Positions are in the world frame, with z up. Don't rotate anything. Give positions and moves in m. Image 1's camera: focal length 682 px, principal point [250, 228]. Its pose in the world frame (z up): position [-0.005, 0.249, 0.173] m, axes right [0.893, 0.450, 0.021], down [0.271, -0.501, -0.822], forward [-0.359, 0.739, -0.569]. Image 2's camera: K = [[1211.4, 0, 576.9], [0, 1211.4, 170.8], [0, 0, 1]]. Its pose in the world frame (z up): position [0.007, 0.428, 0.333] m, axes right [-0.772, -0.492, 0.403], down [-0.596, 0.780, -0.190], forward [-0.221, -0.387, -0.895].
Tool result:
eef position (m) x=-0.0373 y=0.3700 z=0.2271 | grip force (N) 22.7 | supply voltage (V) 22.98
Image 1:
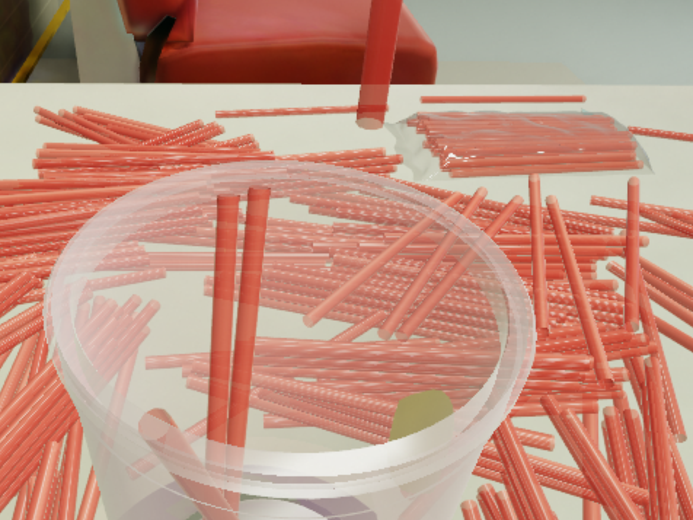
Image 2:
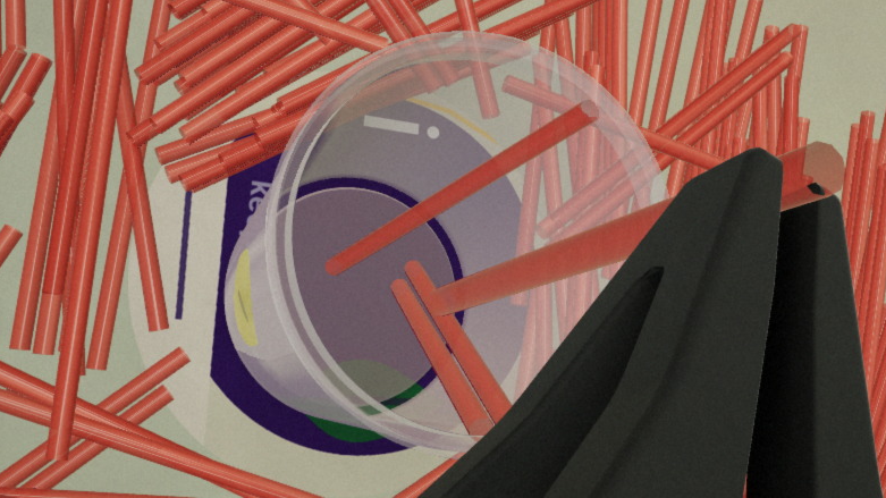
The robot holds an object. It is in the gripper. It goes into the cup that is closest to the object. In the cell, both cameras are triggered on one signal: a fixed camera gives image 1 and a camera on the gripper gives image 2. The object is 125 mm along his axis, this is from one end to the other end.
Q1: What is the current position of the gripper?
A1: x=-0.0373 y=0.3700 z=0.2271
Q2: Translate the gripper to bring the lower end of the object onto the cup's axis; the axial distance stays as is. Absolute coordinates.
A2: x=-0.0433 y=0.3464 z=0.2271
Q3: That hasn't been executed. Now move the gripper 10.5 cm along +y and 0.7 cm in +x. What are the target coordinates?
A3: x=-0.0303 y=0.4750 z=0.2271
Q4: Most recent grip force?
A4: 22.7 N
